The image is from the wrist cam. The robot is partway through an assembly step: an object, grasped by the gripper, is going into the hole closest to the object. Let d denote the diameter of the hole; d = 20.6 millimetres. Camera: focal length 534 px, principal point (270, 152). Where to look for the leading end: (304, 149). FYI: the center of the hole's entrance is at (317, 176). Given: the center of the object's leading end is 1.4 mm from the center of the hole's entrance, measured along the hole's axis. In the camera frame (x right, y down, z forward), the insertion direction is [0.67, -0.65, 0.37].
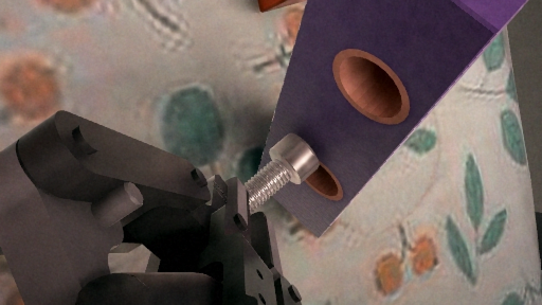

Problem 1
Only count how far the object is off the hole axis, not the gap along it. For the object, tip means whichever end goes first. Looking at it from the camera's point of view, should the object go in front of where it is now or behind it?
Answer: behind

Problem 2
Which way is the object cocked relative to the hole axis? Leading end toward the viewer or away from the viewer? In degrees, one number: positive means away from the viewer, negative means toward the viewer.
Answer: -6

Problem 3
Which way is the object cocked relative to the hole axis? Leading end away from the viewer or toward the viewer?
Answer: toward

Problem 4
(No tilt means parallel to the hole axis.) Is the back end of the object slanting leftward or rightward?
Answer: It slants leftward.

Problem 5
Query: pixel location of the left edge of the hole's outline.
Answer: (298, 158)

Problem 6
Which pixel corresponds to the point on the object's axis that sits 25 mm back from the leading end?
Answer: (253, 193)

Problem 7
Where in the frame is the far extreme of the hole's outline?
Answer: (309, 183)

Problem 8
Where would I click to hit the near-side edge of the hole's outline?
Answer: (325, 169)

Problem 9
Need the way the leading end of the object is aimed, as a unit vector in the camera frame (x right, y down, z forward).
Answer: [0.74, -0.62, 0.27]

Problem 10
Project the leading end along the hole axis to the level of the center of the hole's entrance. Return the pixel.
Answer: (306, 147)

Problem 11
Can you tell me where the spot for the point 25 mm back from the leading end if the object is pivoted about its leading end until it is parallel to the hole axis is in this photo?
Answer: (258, 195)
